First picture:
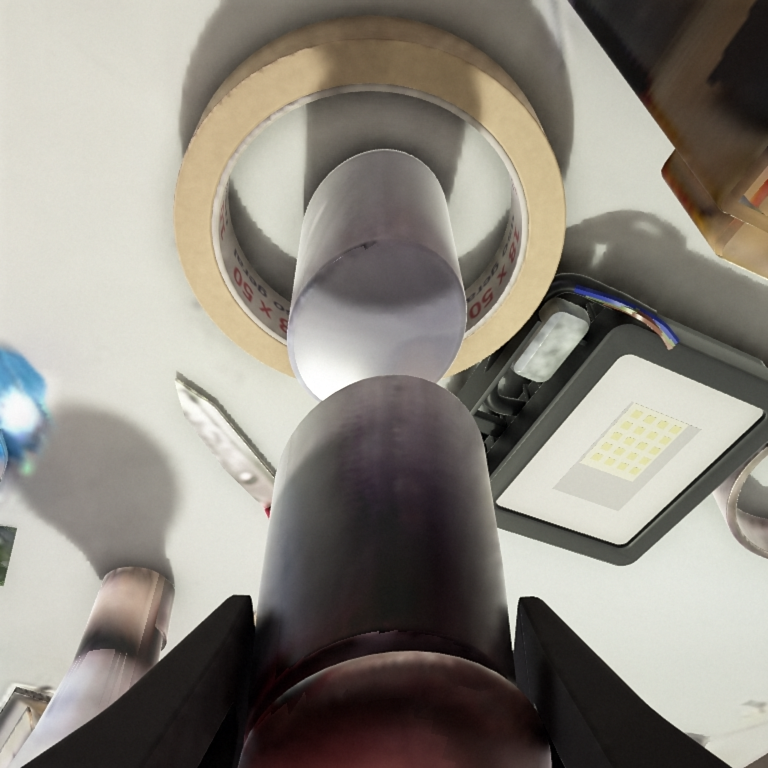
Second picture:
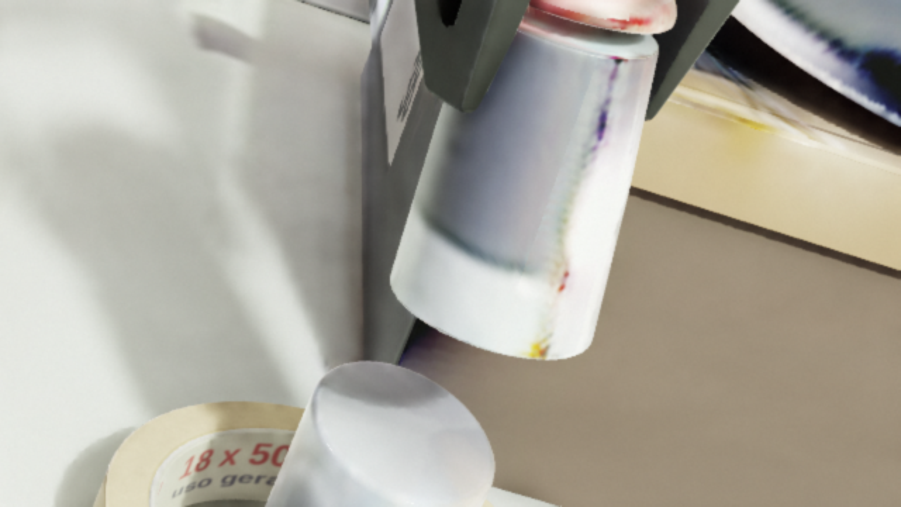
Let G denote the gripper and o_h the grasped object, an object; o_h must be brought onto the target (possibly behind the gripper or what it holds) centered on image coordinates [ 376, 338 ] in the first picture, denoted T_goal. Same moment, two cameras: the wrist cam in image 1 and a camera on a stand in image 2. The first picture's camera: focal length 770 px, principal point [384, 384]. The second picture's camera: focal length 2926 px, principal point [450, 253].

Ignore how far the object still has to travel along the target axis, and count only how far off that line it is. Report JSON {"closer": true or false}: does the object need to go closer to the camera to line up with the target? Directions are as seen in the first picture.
{"closer": true}

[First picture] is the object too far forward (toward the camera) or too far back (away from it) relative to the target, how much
too far back, 8.5 mm

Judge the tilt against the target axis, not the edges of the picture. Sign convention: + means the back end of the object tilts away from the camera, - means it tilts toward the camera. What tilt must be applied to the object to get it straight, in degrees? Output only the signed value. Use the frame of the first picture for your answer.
+13
